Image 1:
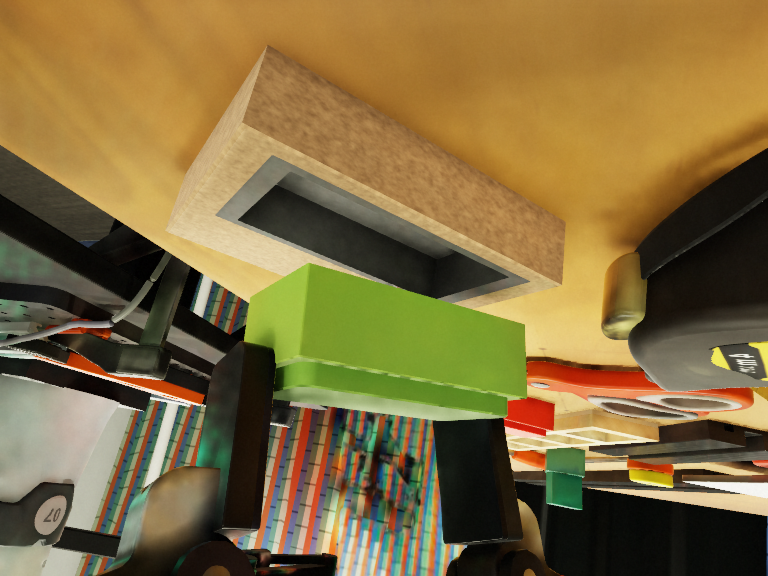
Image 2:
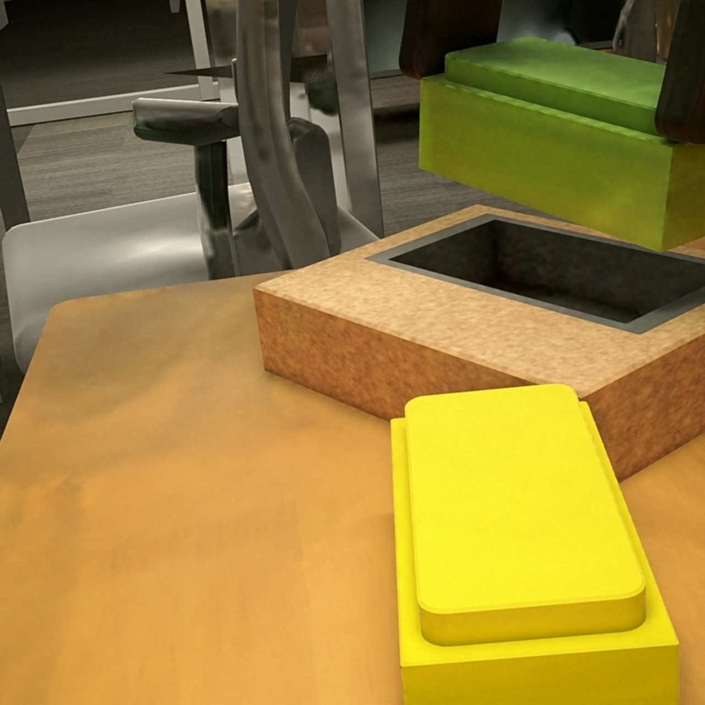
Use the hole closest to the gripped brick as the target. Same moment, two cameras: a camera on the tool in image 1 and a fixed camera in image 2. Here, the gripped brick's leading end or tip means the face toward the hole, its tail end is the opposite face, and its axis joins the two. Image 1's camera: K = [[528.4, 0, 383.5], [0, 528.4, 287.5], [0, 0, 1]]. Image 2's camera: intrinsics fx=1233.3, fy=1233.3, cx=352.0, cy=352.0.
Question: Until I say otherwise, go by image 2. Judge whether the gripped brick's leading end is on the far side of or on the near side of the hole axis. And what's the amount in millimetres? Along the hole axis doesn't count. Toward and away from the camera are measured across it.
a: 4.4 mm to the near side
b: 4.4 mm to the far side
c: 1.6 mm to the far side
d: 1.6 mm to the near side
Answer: d

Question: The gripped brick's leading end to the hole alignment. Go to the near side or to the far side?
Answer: far side

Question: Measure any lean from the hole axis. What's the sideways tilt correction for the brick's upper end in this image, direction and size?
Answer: Left, 6°

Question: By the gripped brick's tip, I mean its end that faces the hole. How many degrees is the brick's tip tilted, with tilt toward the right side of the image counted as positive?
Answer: -6°

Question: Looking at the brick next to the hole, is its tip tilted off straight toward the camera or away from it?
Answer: Its tip is tilted off away from the camera.

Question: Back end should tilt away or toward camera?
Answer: away

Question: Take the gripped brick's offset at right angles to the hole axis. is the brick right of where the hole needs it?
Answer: yes

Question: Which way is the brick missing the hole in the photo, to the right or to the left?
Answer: It's missing it to the right.

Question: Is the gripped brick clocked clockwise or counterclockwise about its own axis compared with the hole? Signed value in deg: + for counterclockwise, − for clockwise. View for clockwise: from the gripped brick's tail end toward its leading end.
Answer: -1
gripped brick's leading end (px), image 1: (391, 310)
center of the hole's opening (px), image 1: (375, 249)
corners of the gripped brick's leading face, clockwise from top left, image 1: (250, 296), (307, 260), (525, 324), (446, 343)
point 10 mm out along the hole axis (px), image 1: (368, 283)
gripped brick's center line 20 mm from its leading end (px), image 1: (387, 389)
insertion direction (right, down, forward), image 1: [0.17, -0.92, 0.36]
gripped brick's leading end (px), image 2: (583, 189)
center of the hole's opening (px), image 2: (551, 264)
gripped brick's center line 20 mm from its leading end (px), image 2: (590, 91)
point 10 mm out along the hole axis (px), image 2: (549, 218)
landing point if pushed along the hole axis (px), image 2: (586, 265)
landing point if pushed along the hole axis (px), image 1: (401, 254)
